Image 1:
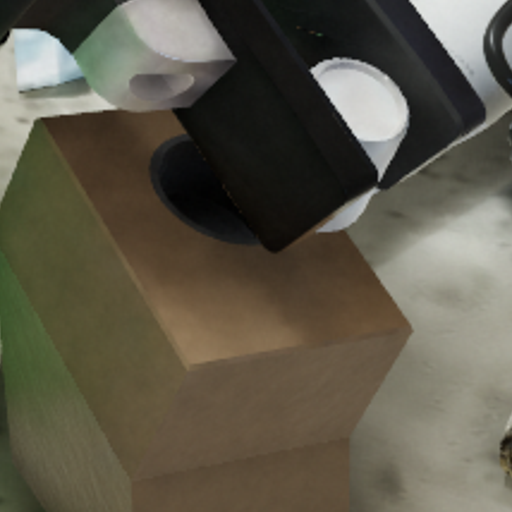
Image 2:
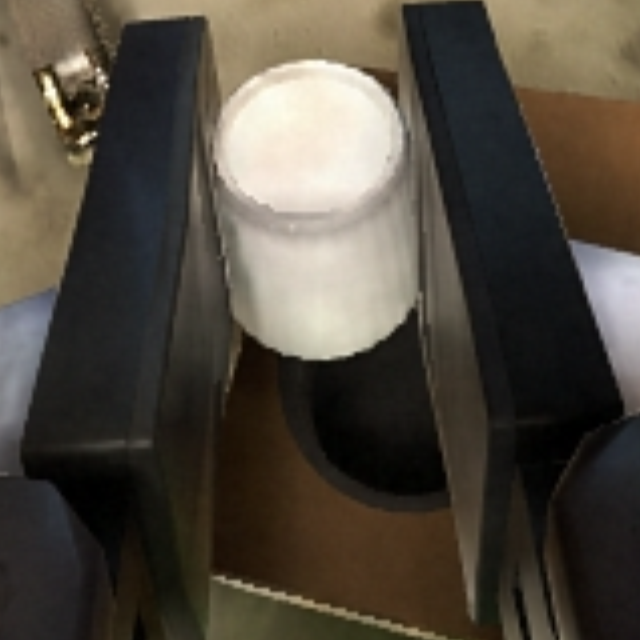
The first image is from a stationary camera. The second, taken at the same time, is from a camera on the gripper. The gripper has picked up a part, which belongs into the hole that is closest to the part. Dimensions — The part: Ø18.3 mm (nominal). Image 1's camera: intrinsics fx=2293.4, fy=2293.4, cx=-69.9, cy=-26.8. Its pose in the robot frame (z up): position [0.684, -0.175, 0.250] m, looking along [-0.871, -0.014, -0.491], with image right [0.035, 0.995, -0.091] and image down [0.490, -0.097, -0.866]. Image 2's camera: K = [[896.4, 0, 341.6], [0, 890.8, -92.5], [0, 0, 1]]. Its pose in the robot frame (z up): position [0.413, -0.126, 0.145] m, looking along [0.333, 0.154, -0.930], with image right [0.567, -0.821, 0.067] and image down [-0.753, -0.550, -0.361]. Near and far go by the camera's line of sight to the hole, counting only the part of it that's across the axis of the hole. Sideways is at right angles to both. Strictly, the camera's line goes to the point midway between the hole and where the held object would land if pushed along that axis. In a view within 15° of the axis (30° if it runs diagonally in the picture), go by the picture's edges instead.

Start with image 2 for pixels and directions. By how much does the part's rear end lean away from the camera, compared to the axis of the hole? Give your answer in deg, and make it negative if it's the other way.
5
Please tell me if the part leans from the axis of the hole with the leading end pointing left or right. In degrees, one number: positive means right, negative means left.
-7
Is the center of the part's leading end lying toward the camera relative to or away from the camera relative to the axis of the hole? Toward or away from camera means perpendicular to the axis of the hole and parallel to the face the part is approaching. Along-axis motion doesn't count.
away
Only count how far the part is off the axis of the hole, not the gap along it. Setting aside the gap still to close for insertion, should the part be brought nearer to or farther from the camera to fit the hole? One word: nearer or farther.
nearer
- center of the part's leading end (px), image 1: (304, 181)
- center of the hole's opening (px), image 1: (224, 187)
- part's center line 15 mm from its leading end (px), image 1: (345, 119)
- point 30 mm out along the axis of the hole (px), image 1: (299, 35)
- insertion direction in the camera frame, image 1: [-0.27, 0.75, 0.61]
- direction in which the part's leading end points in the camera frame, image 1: [-0.26, 0.64, 0.72]
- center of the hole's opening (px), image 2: (404, 363)
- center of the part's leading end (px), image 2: (321, 259)
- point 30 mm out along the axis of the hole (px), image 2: (370, 237)
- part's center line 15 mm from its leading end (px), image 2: (312, 167)
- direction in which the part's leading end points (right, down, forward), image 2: [0.03, 0.74, 0.67]
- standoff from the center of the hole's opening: 5.9 mm
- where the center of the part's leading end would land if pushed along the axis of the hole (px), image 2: (330, 281)
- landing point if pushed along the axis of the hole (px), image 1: (289, 210)
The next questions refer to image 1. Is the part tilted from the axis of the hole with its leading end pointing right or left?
left
